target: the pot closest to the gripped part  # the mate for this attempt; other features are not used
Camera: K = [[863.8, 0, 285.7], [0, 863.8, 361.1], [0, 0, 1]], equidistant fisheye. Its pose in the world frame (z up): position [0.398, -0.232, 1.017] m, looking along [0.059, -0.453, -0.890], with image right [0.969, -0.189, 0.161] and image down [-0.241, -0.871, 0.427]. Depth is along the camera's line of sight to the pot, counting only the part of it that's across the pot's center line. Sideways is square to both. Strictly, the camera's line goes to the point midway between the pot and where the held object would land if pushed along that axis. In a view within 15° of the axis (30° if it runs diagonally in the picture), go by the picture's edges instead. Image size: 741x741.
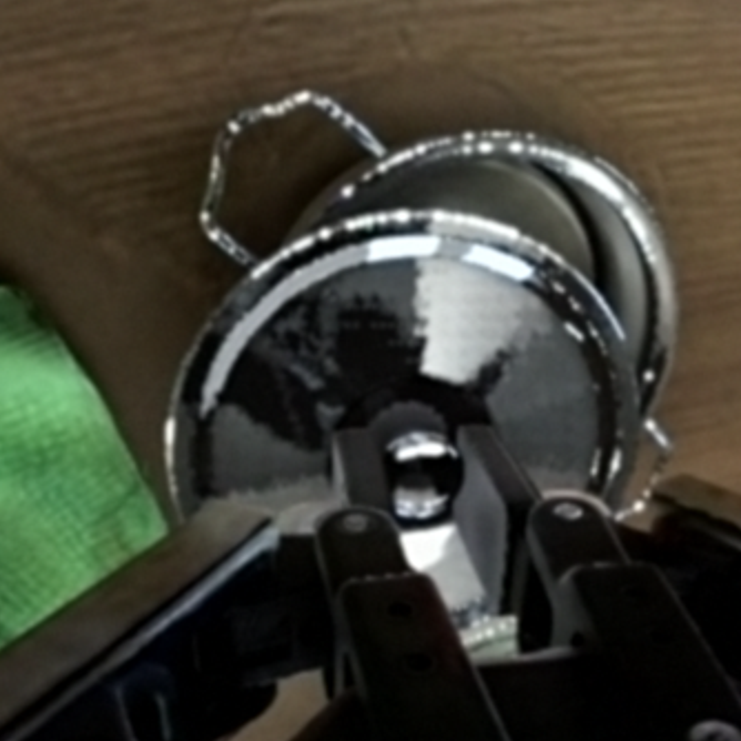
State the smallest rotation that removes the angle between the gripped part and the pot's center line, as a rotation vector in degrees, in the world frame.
[10, 6, 0]
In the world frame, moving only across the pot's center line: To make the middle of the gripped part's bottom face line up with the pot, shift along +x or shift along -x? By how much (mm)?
+x, 21.3 mm
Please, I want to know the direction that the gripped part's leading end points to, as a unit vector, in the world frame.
[0.11, -0.17, -0.98]
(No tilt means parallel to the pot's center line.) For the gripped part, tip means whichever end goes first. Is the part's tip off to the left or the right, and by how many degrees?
The right, 2°
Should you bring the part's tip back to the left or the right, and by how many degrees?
The left, 2°
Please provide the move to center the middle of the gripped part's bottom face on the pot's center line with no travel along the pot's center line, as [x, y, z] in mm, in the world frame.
[21.3, 8.2, 0.0]
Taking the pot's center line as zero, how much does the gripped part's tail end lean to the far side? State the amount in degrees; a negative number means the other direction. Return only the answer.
-11
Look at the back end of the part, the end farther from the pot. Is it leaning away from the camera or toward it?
Toward it
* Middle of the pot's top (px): (484, 364)
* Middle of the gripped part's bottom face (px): (411, 452)
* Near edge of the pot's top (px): (362, 176)
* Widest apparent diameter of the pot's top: 459 px
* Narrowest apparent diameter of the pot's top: 385 px
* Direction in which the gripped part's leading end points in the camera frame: [-0.02, -0.30, 0.95]
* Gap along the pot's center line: 12.6 mm
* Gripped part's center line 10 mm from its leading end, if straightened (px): (425, 478)
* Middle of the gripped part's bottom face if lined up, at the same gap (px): (506, 391)
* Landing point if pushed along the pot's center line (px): (394, 422)
